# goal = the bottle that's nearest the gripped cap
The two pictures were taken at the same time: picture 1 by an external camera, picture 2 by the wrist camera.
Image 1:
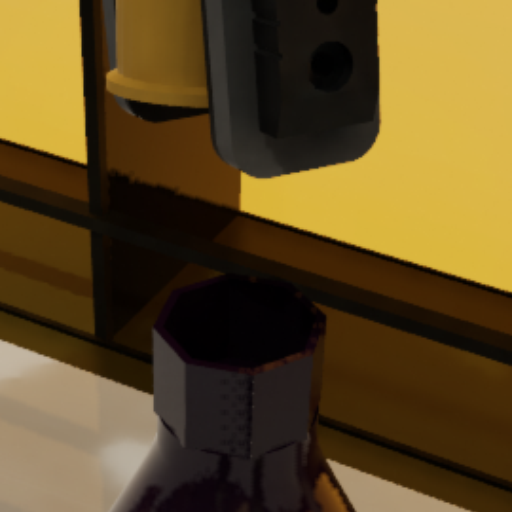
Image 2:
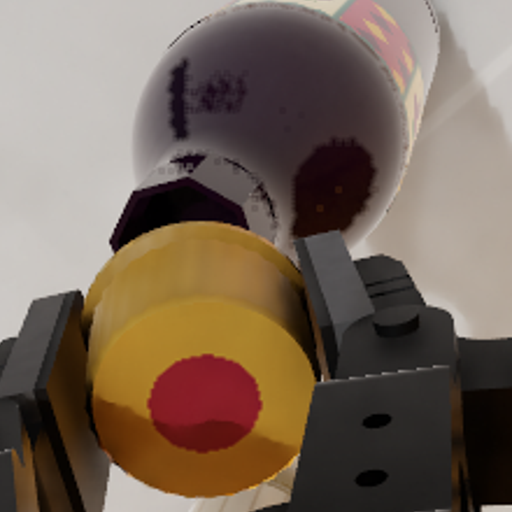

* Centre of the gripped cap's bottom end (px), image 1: x=222, y=87
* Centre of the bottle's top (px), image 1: x=240, y=320
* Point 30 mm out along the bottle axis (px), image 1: x=245, y=145
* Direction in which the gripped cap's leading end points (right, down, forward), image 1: [-0.02, 0.96, 0.29]
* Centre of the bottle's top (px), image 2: x=183, y=252
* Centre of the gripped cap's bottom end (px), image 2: x=198, y=331
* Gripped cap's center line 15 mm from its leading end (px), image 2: x=203, y=385
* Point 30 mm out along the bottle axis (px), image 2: x=127, y=321
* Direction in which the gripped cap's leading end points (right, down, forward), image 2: [-0.03, -0.47, 0.88]
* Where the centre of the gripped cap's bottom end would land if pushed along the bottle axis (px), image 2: x=250, y=252
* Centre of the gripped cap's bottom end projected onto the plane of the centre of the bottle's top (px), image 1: x=219, y=278
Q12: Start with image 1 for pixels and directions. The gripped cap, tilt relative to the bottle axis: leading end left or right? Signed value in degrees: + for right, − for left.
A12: 1
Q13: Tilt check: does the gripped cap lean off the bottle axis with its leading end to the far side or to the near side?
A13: Near side
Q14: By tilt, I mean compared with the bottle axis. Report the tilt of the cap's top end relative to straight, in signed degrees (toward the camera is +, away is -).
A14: -17°
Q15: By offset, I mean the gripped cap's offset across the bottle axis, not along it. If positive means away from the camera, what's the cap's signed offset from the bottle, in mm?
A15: +11 mm
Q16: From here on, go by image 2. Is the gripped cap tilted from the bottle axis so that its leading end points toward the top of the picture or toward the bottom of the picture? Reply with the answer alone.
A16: Up
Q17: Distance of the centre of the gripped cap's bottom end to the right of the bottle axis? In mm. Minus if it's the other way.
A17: 11
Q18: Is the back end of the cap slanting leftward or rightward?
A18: It slants rightward.
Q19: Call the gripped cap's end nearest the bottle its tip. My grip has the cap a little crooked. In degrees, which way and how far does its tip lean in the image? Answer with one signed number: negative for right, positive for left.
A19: 17°
